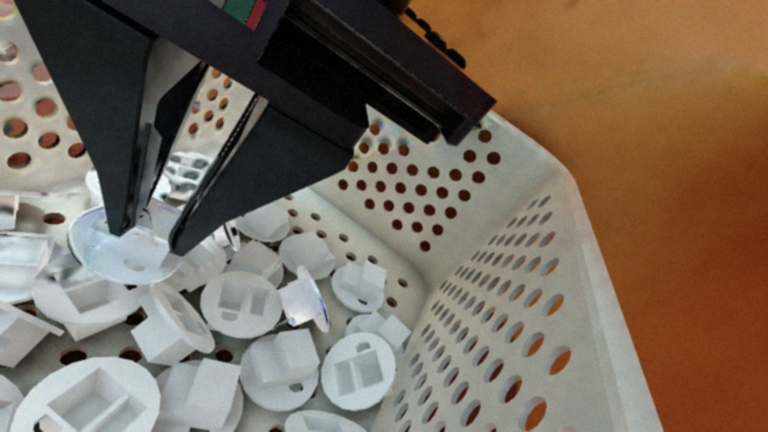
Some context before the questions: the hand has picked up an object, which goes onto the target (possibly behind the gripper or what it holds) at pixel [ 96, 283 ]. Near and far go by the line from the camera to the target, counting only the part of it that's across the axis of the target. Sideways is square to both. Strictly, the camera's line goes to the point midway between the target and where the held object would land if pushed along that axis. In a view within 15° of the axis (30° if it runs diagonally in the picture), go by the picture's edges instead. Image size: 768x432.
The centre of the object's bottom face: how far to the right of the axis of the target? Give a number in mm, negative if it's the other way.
7

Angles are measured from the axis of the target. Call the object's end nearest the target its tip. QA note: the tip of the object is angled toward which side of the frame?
Left

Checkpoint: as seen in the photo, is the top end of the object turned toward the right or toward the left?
right
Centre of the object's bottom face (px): (128, 246)
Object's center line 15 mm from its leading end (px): (145, 217)
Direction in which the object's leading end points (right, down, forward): [-0.65, 0.65, 0.39]
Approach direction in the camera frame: [-0.48, 0.73, 0.50]
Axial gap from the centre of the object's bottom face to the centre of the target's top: 21 mm
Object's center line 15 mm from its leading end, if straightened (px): (134, 214)
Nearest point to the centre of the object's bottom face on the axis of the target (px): (102, 242)
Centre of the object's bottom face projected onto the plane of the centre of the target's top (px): (120, 286)
